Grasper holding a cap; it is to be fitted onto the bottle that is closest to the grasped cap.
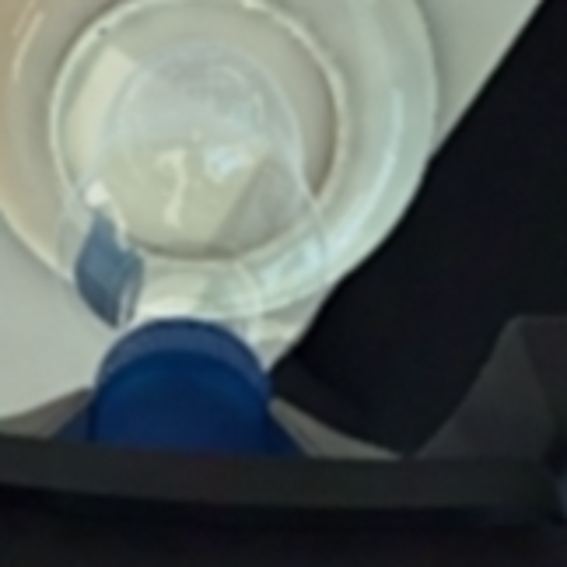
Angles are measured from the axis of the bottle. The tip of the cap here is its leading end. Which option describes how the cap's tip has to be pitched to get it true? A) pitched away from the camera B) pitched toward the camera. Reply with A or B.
B
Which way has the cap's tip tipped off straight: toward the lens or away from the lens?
Away from the lens, by 8°.
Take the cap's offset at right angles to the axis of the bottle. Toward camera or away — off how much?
2.2 mm away from the camera.
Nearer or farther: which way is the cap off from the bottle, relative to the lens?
Farther
